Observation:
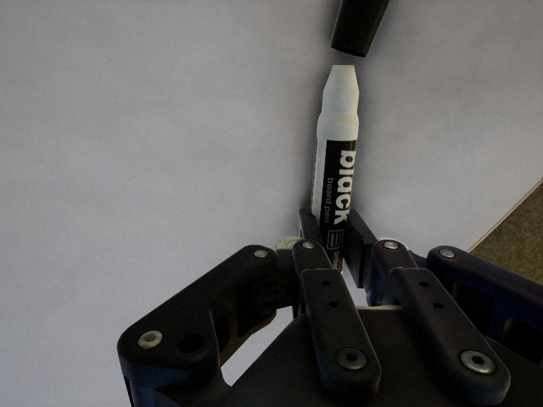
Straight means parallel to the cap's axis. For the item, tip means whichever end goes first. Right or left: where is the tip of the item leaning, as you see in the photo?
left

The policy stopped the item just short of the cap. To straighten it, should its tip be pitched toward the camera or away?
Its tip should be pitched away from the camera.

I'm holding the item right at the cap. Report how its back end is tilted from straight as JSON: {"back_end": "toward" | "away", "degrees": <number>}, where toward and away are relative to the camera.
{"back_end": "away", "degrees": 3}
